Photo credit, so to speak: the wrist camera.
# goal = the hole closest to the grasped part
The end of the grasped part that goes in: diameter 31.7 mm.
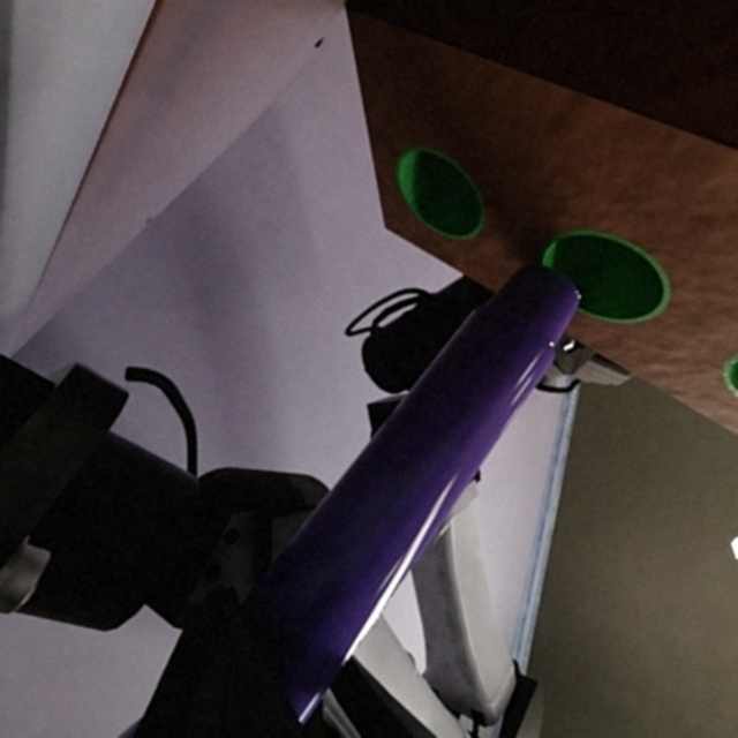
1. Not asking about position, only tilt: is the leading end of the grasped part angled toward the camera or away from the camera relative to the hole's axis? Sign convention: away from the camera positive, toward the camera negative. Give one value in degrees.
+1

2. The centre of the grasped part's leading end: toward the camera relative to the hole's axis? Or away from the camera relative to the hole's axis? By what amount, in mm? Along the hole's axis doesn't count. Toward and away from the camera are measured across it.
10 mm away

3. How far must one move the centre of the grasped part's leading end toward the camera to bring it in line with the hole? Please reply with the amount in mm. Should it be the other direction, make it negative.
+10

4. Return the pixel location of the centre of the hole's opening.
x=597, y=280

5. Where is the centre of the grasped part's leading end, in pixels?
x=546, y=287

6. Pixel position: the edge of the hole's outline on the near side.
x=627, y=246

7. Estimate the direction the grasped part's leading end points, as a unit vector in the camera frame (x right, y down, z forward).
[0.62, -0.77, 0.16]

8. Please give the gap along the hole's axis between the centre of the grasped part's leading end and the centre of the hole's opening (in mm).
5

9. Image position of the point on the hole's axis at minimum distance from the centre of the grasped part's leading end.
x=588, y=291

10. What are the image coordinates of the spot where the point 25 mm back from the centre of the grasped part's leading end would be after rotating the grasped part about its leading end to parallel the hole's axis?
x=506, y=340

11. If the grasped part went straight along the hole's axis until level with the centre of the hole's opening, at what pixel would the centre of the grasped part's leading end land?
x=554, y=277

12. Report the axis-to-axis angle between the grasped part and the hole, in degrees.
1
